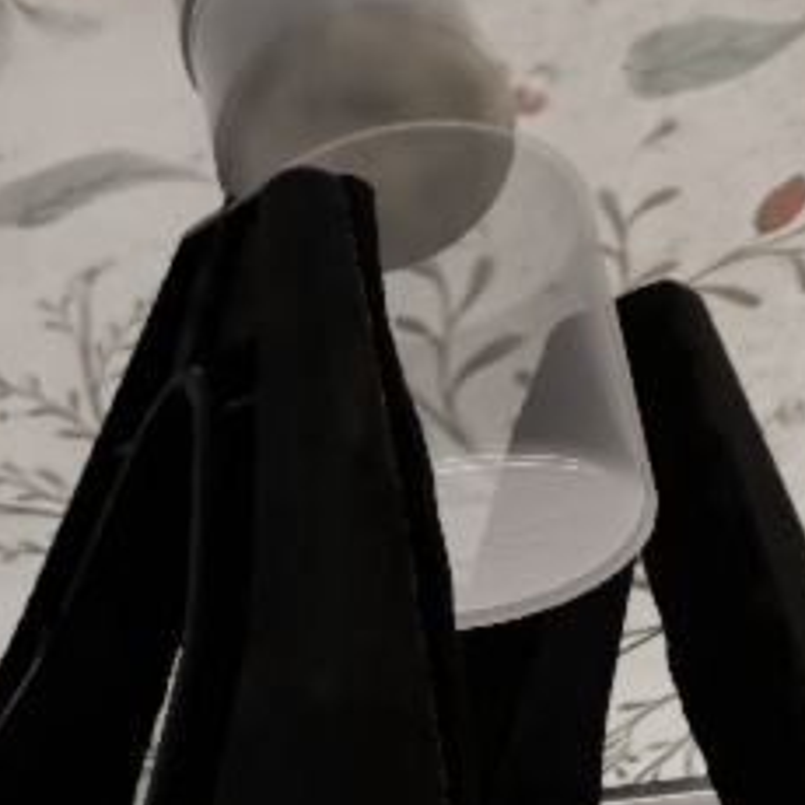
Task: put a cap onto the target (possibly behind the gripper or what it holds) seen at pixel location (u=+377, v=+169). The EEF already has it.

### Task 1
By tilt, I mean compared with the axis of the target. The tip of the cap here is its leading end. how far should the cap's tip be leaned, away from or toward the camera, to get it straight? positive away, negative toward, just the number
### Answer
+17°
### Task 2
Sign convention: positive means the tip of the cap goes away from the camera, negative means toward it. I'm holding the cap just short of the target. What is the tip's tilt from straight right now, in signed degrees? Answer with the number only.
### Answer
-17
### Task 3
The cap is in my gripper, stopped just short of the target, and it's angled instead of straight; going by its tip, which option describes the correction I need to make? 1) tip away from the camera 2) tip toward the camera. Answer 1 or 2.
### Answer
1
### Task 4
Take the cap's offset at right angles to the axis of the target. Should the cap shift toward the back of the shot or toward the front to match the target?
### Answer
Toward the front
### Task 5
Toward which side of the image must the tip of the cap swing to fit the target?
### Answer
Left
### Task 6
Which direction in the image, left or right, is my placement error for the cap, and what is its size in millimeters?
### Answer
Right, 0.7 mm
